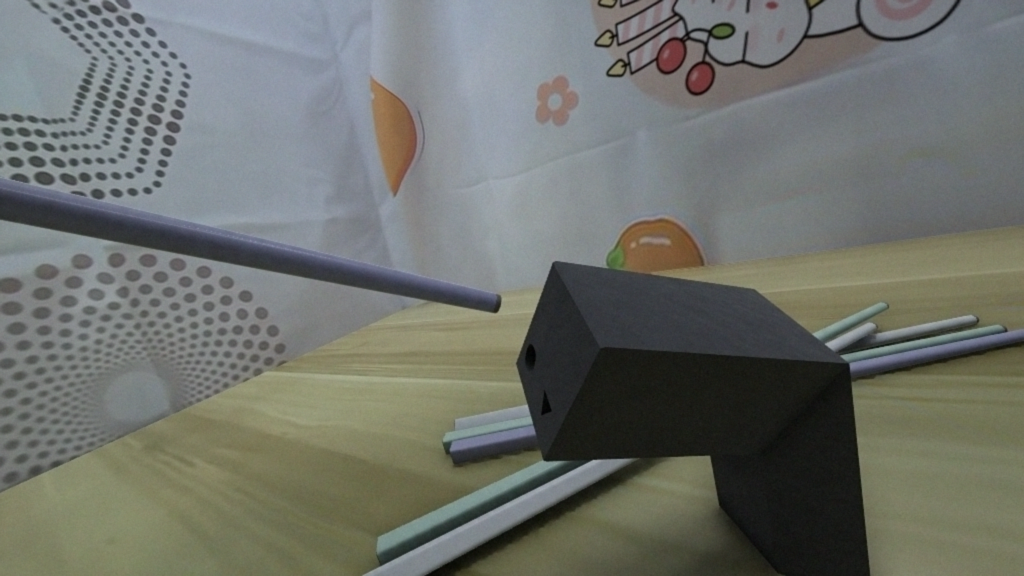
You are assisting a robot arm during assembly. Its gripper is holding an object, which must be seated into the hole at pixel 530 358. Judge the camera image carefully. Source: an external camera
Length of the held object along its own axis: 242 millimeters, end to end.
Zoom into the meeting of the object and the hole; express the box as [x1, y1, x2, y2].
[350, 190, 570, 410]
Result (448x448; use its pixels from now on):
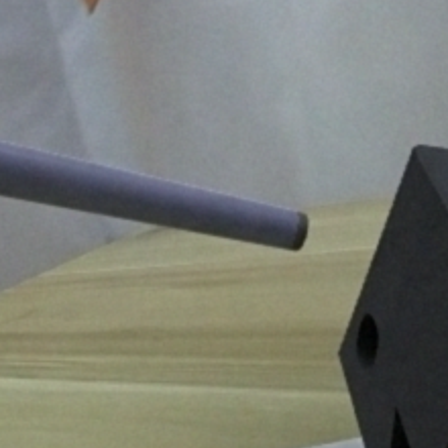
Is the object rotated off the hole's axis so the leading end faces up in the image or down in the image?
Down
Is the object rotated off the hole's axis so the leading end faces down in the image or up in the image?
Down
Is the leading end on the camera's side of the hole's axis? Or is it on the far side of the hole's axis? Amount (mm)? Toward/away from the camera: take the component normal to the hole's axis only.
2.7 mm to the camera's side
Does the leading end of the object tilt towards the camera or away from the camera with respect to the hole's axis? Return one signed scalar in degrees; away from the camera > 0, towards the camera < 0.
2
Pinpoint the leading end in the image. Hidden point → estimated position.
[302, 232]
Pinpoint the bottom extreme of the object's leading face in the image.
[299, 252]
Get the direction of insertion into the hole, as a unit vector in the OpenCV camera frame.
[0.95, 0.11, 0.30]
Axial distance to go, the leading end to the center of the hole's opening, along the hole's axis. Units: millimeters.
8.8 mm
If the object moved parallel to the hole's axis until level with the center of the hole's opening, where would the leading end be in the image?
[383, 240]
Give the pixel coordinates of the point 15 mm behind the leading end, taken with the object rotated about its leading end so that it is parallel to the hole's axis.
[150, 217]
